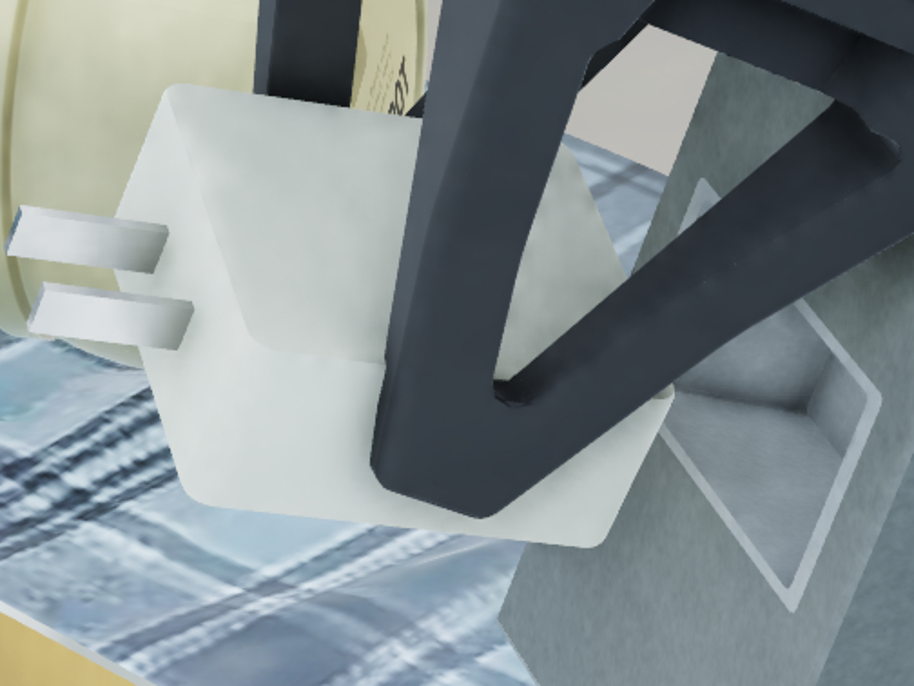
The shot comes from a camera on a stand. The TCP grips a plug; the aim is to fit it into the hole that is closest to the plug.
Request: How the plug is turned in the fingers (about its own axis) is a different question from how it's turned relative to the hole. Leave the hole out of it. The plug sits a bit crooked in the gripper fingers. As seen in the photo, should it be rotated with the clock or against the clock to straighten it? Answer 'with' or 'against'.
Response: against
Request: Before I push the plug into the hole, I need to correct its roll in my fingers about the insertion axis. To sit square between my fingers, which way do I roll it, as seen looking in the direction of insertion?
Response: Counterclockwise
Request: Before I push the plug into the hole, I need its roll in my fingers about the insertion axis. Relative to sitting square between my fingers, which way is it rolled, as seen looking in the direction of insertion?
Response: Clockwise
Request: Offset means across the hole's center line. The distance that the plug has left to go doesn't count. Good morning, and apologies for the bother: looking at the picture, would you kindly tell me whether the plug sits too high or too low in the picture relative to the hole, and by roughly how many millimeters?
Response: Too high, by 2 mm
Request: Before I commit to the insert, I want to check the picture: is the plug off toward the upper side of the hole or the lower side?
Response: It's off toward the upper side in the picture.
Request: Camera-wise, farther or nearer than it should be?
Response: Farther
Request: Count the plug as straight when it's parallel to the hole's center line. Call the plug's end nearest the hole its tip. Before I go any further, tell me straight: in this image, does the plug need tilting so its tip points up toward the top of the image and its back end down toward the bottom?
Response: No
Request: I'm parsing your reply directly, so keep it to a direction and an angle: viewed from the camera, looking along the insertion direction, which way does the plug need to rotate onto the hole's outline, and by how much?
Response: counterclockwise 12°
